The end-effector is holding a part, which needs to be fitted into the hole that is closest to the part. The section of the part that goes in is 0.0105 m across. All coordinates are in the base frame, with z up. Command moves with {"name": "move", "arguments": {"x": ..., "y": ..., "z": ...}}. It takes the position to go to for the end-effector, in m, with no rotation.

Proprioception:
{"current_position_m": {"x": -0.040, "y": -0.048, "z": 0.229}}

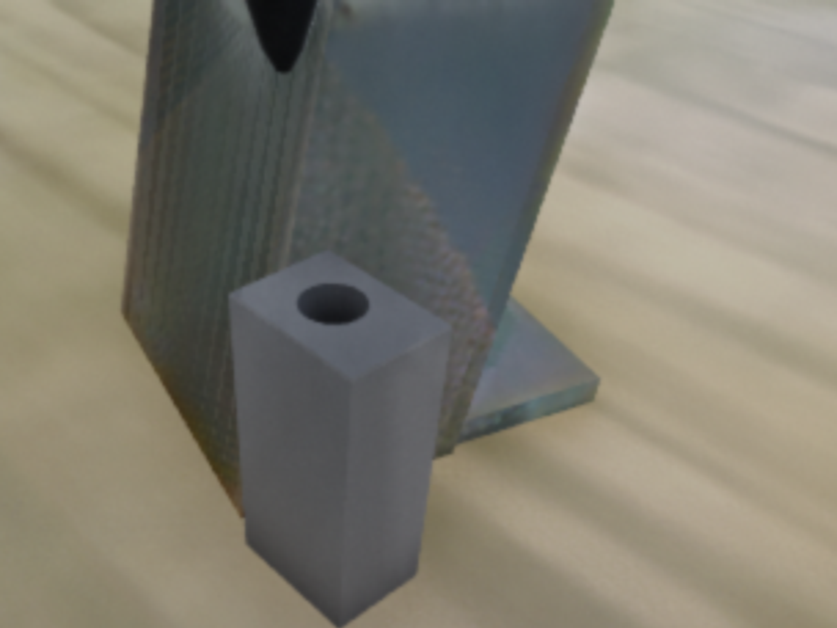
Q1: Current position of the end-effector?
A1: {"x": -0.040, "y": -0.048, "z": 0.229}

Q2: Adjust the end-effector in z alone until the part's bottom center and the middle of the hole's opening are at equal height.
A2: {"name": "move", "arguments": {"x": -0.040, "y": -0.048, "z": 0.195}}
